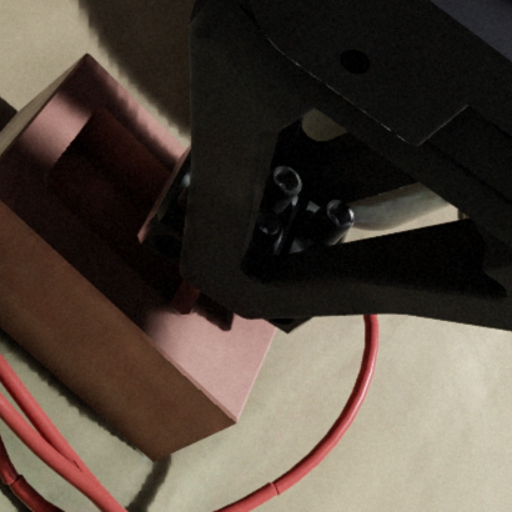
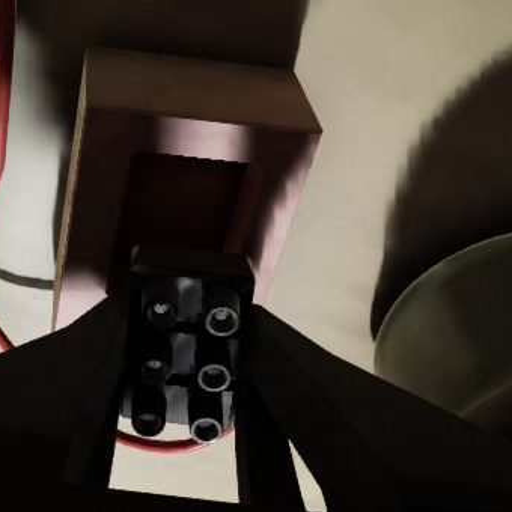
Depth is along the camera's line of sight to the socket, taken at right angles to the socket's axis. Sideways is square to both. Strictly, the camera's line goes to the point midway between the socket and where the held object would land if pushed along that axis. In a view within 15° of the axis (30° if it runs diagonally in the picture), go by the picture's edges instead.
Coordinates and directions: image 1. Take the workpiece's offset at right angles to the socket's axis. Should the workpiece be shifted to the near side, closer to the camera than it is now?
Yes

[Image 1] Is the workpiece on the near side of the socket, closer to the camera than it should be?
No

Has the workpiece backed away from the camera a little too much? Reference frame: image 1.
Yes

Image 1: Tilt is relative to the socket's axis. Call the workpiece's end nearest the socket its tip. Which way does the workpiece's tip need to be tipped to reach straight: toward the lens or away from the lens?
Toward the lens, by 11°.

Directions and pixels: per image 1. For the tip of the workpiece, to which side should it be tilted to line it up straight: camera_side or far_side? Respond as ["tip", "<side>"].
["tip", "camera_side"]

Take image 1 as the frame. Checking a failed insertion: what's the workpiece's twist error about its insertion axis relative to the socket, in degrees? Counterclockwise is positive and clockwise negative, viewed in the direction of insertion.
4°

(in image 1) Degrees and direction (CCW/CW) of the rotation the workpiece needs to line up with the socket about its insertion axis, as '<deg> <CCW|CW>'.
4 CW

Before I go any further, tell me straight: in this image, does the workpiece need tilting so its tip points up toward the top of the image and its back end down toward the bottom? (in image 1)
Yes

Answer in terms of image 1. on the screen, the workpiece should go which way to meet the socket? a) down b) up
b

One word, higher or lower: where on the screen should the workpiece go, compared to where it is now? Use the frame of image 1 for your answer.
higher
